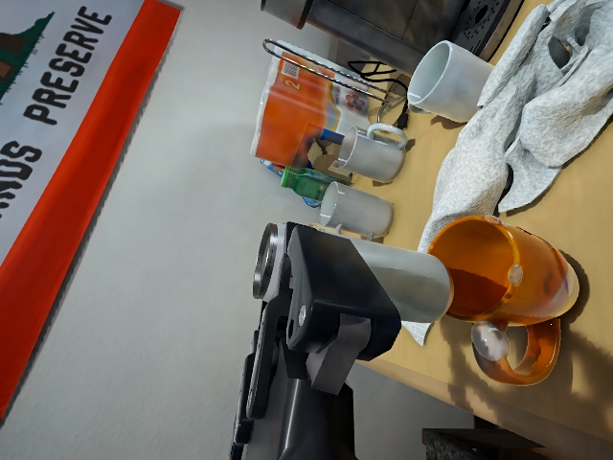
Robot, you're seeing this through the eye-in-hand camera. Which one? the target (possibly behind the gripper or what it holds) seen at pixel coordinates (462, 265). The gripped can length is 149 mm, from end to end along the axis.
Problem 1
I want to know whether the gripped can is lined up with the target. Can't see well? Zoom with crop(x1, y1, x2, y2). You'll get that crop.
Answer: crop(180, 100, 540, 460)
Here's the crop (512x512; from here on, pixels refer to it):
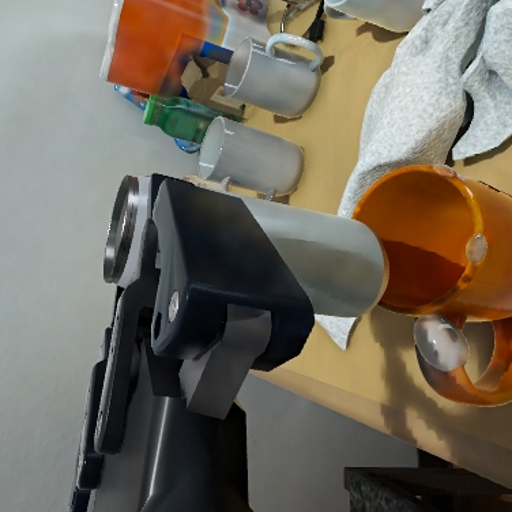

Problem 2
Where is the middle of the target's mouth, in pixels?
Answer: [400, 236]

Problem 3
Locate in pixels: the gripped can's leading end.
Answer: [357, 268]

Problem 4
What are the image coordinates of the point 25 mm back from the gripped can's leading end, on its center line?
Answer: [323, 263]

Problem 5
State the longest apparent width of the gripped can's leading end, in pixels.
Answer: 79

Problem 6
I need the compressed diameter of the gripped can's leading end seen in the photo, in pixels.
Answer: 61

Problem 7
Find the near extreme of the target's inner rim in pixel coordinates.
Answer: [473, 247]

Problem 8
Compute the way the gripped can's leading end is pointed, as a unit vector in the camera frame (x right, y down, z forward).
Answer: [0.94, 0.20, 0.28]

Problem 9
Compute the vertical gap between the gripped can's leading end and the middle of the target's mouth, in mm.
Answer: 11.1

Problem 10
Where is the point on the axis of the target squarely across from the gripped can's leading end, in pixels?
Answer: [385, 232]

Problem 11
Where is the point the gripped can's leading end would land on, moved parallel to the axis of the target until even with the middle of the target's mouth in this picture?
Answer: [372, 271]

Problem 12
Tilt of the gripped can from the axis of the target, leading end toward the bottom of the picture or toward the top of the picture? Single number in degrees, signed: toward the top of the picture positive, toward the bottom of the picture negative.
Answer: 1

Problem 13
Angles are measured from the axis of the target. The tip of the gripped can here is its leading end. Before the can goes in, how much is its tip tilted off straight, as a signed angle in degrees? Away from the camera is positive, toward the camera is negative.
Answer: +2°

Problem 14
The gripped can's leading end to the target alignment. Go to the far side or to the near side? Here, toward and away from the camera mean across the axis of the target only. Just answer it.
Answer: Near side

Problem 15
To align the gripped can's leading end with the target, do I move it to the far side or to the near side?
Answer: Near side
